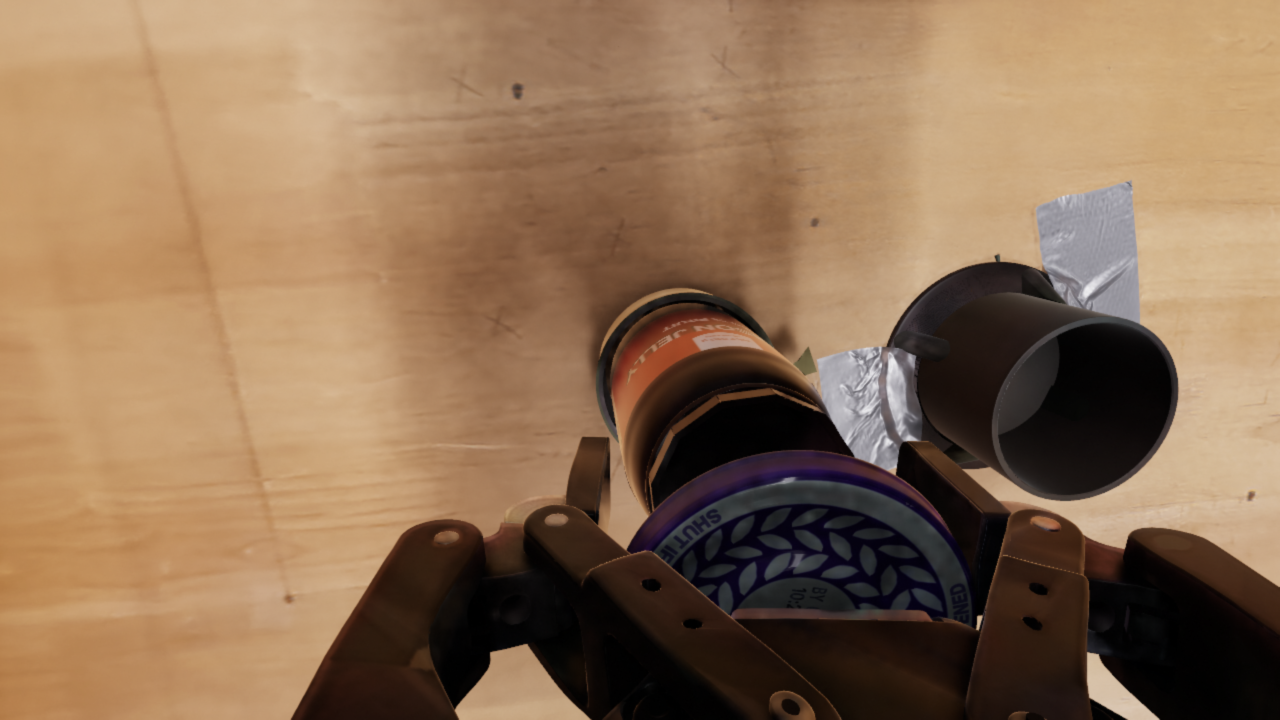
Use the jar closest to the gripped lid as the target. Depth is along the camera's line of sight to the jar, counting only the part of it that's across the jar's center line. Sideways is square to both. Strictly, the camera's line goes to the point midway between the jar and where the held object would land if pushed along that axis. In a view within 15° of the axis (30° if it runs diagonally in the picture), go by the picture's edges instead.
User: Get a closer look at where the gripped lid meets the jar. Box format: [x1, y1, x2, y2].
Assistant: [460, 150, 1030, 720]
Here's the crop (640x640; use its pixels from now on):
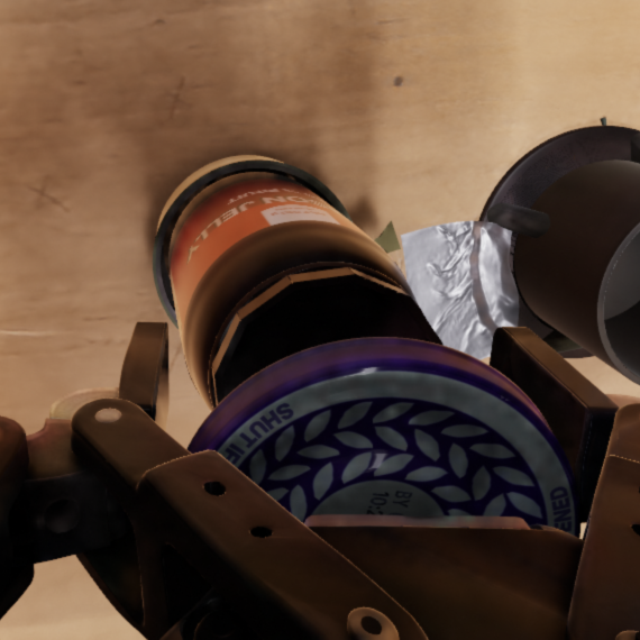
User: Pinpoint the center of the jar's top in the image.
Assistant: (332, 388)
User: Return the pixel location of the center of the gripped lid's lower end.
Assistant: (366, 515)
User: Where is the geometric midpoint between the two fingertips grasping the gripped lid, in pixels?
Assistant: (320, 349)
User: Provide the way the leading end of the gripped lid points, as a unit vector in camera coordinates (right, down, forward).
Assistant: [0.00, -0.28, 0.96]
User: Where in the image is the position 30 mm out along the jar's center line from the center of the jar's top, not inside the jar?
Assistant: (370, 450)
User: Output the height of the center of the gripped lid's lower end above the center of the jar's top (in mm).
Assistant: 59.8 mm
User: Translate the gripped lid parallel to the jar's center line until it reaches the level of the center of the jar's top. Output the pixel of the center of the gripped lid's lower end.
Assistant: (292, 369)
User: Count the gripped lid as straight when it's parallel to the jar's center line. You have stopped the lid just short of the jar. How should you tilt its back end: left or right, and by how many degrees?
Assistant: Right, 6°
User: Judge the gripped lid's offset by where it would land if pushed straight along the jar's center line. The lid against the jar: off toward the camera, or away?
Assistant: toward the camera
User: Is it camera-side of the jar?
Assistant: Yes.
